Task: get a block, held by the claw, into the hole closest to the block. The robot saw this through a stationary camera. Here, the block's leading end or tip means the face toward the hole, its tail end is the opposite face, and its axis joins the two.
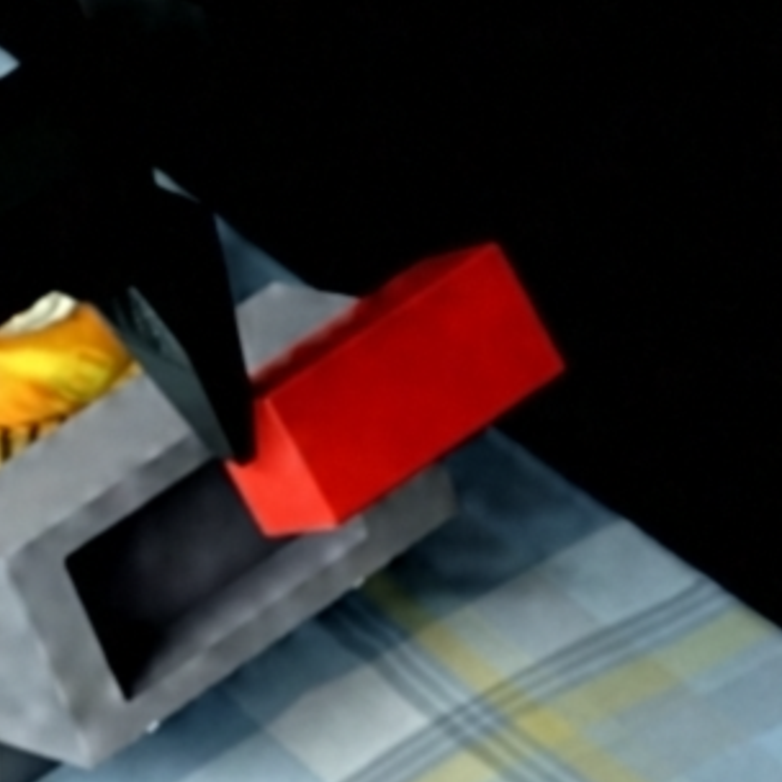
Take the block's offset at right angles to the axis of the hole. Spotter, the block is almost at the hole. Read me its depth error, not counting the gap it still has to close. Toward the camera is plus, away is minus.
-4.9 mm

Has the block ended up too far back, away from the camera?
Yes

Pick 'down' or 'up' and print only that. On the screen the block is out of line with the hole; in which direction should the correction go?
down

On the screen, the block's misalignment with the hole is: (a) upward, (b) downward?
(a) upward

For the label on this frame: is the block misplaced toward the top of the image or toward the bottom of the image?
Top

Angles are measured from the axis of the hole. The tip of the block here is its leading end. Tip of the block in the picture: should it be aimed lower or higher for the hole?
higher

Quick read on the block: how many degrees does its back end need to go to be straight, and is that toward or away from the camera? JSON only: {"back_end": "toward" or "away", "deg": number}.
{"back_end": "away", "deg": 10.2}
